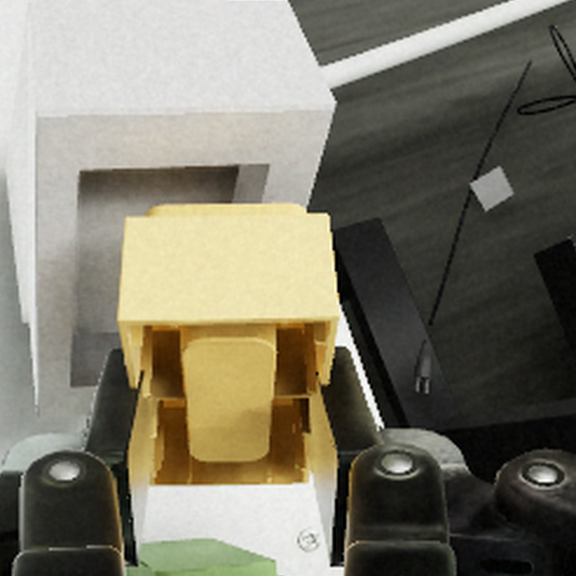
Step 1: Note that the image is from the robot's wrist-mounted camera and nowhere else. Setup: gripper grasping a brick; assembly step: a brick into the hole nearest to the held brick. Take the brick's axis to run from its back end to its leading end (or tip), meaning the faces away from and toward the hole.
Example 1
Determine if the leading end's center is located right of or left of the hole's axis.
Right
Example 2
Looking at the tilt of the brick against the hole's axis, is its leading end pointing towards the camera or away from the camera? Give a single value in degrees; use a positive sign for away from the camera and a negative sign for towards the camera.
-2
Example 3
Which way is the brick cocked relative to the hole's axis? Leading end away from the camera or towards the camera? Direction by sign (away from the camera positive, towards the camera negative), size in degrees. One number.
-2
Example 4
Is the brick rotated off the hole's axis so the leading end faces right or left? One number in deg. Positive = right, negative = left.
11
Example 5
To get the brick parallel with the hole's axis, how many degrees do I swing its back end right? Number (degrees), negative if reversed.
11
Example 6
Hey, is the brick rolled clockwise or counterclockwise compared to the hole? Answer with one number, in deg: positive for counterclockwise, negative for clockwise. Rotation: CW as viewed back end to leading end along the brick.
9
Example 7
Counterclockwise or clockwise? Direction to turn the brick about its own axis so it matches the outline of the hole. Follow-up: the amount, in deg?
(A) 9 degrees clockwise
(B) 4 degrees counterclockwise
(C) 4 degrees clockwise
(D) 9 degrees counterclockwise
A
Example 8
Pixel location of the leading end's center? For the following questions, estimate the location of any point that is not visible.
(227, 303)
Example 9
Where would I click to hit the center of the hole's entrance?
(158, 290)
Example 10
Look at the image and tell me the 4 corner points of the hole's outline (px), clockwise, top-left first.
(78, 169), (270, 163), (218, 377), (70, 387)
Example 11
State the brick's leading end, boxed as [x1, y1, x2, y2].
[143, 200, 308, 379]
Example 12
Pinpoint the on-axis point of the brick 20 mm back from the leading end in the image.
(228, 398)
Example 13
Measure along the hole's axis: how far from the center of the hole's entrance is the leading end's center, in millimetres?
6 mm
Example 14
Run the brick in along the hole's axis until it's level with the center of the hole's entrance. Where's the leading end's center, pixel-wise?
(220, 278)
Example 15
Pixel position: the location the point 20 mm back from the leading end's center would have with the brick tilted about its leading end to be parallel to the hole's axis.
(250, 392)
